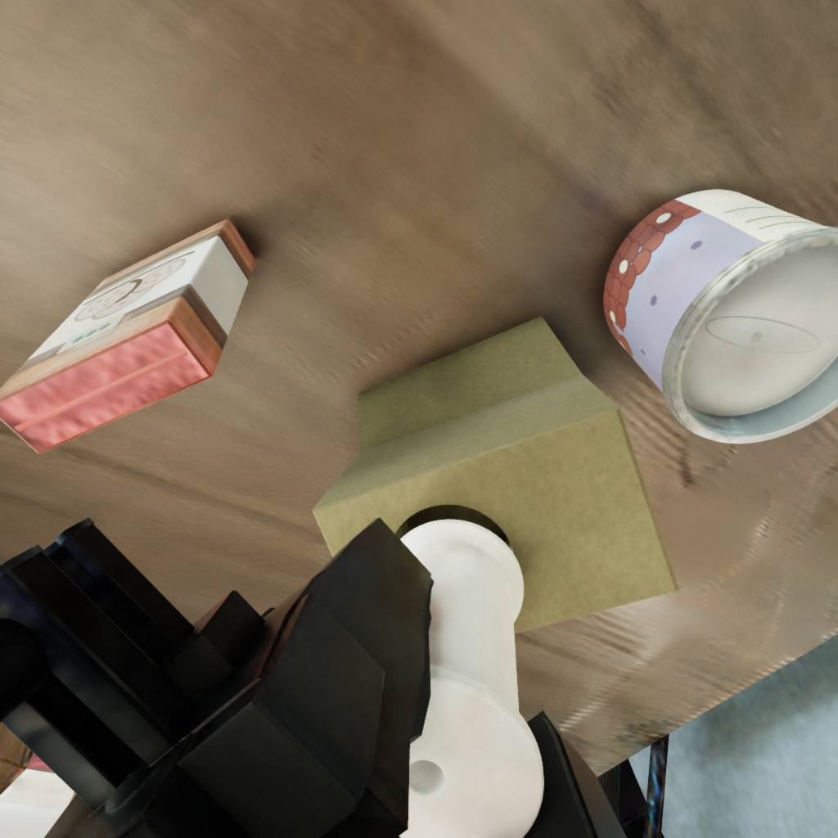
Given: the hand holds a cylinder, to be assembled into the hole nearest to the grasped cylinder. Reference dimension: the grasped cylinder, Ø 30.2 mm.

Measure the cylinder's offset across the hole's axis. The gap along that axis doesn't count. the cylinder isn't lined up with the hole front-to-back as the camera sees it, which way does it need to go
back, away from the camera

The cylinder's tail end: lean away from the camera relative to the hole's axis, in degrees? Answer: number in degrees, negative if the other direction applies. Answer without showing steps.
0
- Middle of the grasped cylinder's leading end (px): (452, 583)
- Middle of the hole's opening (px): (450, 564)
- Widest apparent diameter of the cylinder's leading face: 140 px
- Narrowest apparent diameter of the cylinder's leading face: 125 px
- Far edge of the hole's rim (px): (442, 620)
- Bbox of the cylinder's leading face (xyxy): [384, 518, 523, 645]
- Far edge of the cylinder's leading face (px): (443, 644)
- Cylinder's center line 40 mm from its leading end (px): (433, 721)
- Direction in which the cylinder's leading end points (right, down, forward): [0.13, -0.22, 0.97]
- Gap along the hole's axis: 13.8 mm
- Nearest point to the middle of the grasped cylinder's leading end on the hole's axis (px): (446, 594)
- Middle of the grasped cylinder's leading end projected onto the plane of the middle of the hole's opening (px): (456, 554)
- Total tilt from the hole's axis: 0°
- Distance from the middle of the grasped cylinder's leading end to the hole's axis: 3.0 mm
